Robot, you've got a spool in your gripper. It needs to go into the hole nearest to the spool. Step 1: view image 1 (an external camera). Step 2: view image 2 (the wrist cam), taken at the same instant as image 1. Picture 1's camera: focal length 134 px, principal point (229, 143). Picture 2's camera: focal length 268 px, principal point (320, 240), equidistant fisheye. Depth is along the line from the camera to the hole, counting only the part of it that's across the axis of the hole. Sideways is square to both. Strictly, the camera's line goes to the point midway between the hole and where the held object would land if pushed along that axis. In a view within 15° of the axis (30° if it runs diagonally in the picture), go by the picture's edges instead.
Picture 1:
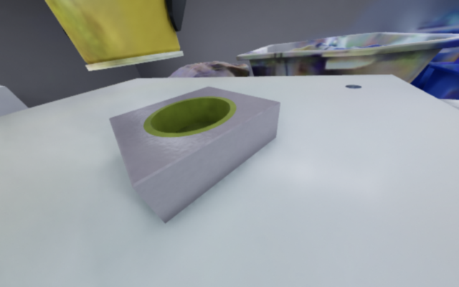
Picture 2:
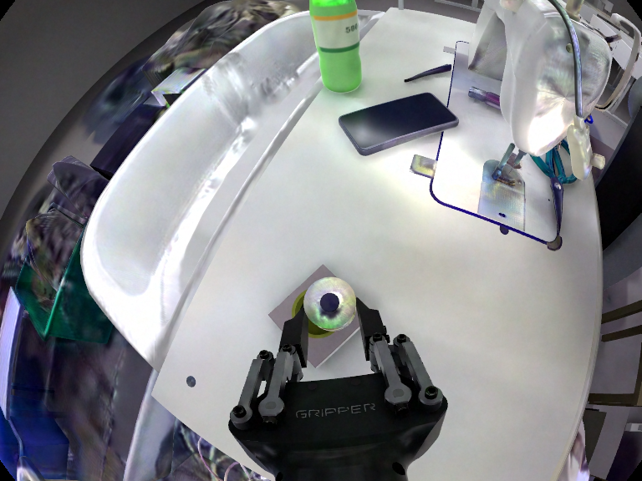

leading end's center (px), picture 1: (141, 62)
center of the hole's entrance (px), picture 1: (191, 111)
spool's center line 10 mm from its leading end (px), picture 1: (128, 33)
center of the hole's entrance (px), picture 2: (317, 312)
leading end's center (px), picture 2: (332, 308)
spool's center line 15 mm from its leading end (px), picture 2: (331, 305)
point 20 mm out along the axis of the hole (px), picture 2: (313, 308)
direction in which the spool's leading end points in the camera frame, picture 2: [0.12, 0.40, 0.91]
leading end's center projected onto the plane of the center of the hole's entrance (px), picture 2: (335, 312)
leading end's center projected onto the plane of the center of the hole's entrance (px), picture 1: (163, 113)

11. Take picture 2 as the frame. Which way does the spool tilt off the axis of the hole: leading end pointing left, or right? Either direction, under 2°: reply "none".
none

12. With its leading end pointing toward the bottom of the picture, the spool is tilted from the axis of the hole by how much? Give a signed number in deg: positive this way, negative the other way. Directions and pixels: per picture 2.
-1
